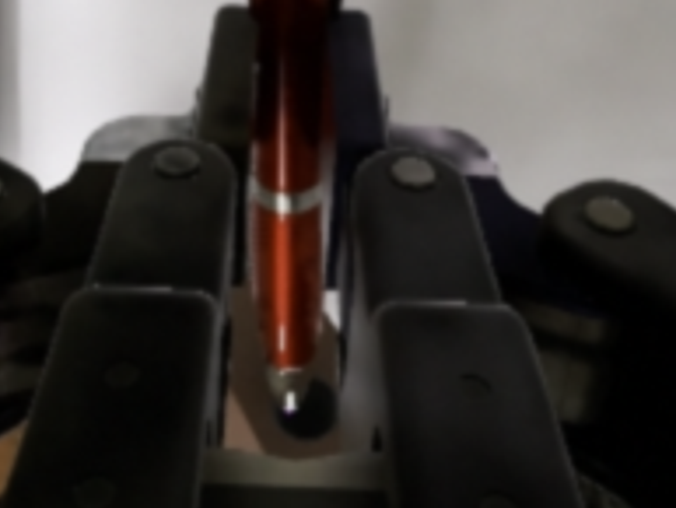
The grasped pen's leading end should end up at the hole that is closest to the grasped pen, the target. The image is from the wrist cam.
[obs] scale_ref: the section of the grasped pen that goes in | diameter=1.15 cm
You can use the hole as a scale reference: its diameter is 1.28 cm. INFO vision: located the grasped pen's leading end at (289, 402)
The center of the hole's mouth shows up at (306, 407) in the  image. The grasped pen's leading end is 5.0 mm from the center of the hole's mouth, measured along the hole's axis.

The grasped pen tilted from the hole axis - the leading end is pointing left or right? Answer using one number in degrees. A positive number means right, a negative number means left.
1.2
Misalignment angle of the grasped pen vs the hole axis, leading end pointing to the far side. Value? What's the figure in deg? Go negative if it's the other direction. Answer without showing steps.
-6.6
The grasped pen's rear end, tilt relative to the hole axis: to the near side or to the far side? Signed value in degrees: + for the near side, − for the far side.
-6.6
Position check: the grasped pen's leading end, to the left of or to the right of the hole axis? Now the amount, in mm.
left, 3.3 mm
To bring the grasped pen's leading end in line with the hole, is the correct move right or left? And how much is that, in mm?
right, 3.3 mm
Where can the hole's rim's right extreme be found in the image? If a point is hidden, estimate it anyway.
(339, 408)
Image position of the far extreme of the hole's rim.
(307, 377)
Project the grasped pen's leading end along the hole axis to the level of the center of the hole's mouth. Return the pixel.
(289, 417)
